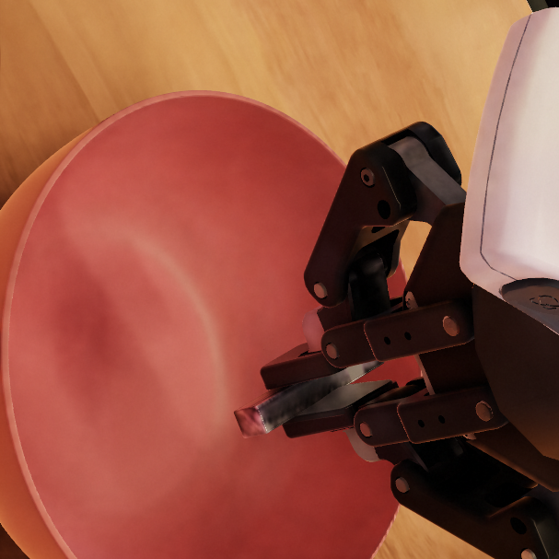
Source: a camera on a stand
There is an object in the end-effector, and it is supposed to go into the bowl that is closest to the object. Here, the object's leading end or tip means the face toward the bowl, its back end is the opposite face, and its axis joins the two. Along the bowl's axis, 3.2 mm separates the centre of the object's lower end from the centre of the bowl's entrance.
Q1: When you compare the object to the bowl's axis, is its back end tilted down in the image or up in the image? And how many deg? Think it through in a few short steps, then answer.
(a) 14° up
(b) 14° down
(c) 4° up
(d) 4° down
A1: Leading end at (298, 389)
10 mm back along its center line: (319, 385)
If it were straight, that would be at (320, 387)
The difference has a component of 2.3 px up in the image
At about 3.24 px/mm, that's 2.3 / 3.24 = 0.7 mm
Its back end leans asin(0.7 / 10) = 4° that way, so its leading end points down in the image
Answer: c
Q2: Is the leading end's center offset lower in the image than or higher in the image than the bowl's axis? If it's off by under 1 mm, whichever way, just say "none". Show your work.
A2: Leading end at (298, 389), bowl at (232, 364)
Gap along the axis ≈ 3.2 mm
Pushed straight in, it lands at (291, 390)
Its miss has a component of 32.2 px down in the image
Scale that way ≈ 3.23 px/mm
Offset = 32.2 / 3.23 = 10.0 mm
Answer: Lower
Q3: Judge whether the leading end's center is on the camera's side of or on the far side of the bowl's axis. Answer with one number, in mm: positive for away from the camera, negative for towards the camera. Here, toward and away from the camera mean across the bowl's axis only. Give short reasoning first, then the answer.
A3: Leading end at (298, 389), bowl at (232, 364)
Gap along the axis ≈ 3.2 mm
Pushed straight in, it lands at (291, 390)
Its miss has a component of 55.4 px away from the camera
Scale that way ≈ 2.38 px/mm
Offset = 55.4 / 2.38 = 23.3 mm
Answer: 23.3
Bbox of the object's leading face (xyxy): [232, 342, 360, 439]
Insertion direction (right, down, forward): [-0.68, 0.11, 0.72]
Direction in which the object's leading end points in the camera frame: [-0.67, 0.18, 0.72]
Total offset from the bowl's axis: 25.3 mm
